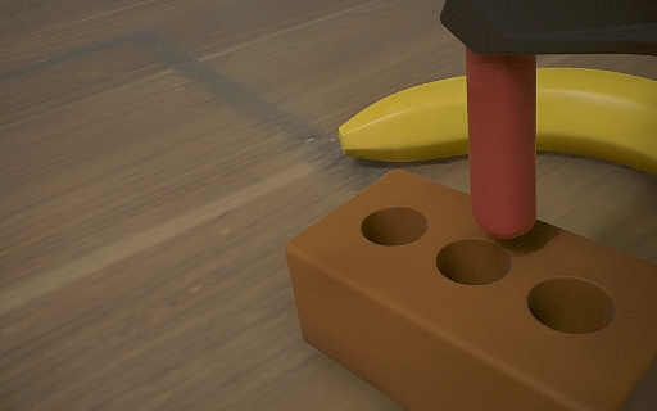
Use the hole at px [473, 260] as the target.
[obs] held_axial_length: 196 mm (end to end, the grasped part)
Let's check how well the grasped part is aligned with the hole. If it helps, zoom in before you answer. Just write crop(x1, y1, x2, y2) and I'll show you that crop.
crop(297, 50, 657, 410)
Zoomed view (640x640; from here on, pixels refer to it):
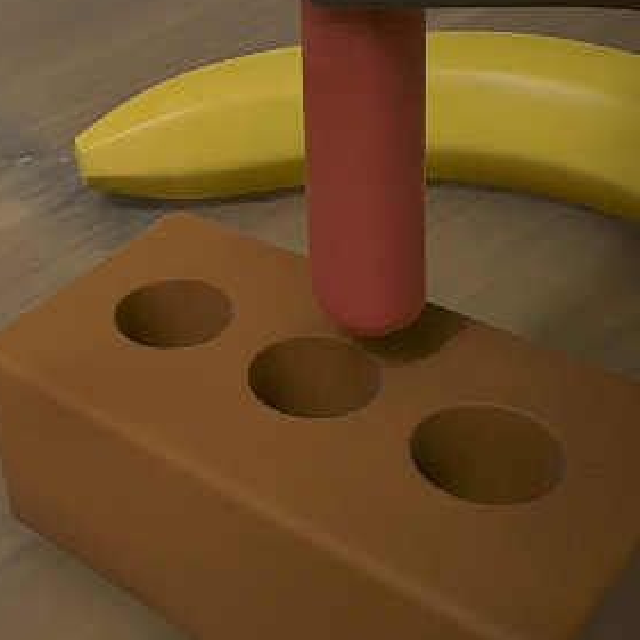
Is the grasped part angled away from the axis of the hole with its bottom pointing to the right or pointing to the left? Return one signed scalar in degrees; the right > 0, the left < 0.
-0.4
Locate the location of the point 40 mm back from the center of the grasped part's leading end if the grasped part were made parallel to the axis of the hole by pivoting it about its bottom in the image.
[378, 78]
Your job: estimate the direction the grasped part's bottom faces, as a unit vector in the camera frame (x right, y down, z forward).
[0.11, 0.81, 0.58]
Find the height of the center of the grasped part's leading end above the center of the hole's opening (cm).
0.61 cm
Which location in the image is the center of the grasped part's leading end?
[367, 318]
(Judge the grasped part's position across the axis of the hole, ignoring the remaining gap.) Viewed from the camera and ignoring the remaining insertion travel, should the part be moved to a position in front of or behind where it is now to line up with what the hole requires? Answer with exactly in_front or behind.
in_front
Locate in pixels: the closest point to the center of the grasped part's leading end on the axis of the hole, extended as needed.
[314, 343]
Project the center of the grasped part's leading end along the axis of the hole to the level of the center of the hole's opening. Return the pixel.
[365, 350]
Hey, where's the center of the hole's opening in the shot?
[314, 374]
